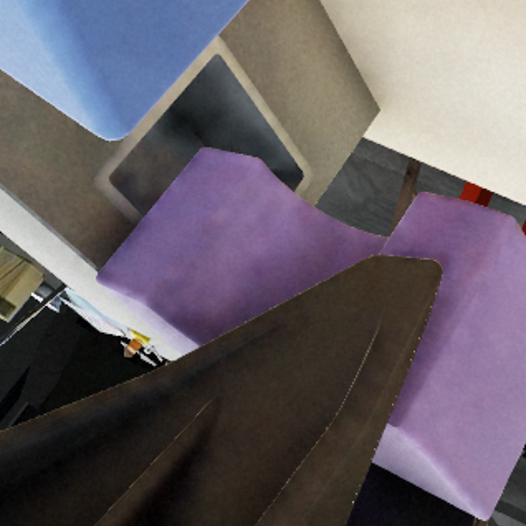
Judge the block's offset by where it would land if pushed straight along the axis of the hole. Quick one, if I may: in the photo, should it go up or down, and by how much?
Up, 20 mm

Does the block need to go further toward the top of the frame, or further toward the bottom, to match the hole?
Further toward the top

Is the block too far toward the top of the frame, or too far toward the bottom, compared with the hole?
Too far toward the bottom
